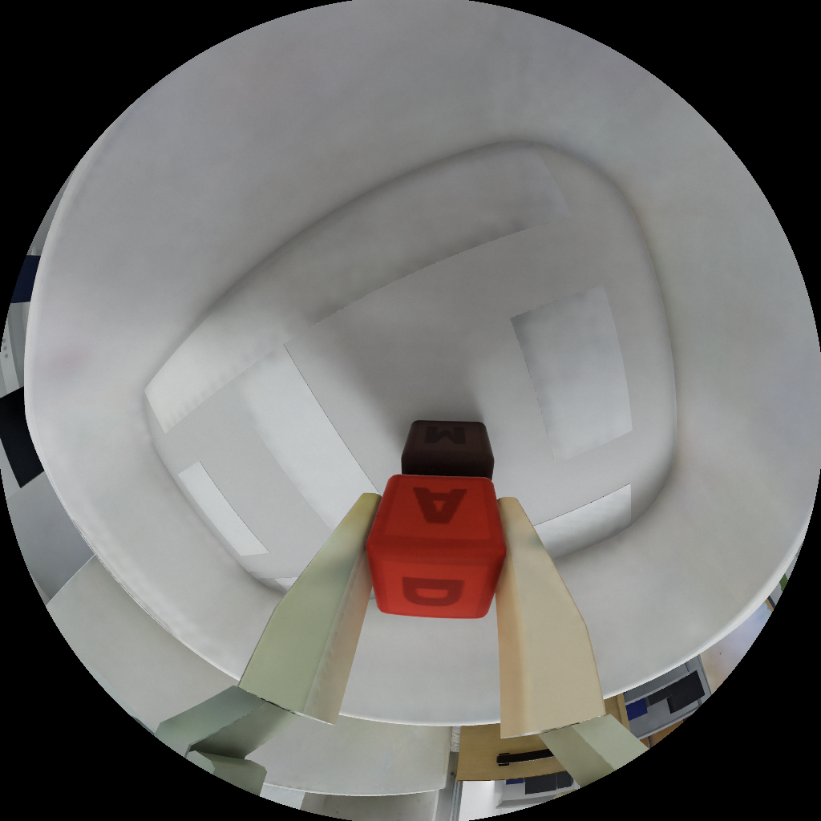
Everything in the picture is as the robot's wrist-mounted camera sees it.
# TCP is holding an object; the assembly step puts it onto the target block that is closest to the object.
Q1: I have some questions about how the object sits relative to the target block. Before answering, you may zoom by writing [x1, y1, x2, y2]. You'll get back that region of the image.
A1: [350, 420, 550, 620]
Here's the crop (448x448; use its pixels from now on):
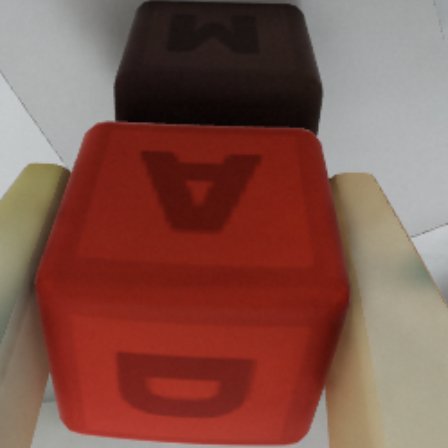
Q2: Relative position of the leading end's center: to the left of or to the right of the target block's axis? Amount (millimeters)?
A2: Left, 2 mm
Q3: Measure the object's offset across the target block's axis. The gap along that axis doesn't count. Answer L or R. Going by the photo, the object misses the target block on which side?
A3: L
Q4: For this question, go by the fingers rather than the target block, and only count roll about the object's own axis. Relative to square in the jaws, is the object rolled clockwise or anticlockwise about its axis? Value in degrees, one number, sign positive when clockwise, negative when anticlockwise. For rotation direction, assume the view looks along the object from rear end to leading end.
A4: 0
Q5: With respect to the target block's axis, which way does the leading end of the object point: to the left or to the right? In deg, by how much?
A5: 0°
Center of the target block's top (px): x=214, y=169
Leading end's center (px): x=199, y=207
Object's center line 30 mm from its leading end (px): x=188, y=360
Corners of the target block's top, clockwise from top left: x=115, y=84, x=321, y=90, x=298, y=239, x=122, y=232
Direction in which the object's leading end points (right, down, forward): [0.12, -0.34, 0.93]
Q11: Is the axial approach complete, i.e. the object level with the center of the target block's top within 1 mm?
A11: No
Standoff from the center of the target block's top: 9 mm
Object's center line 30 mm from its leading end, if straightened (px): x=187, y=363
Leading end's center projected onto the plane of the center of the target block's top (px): x=202, y=171
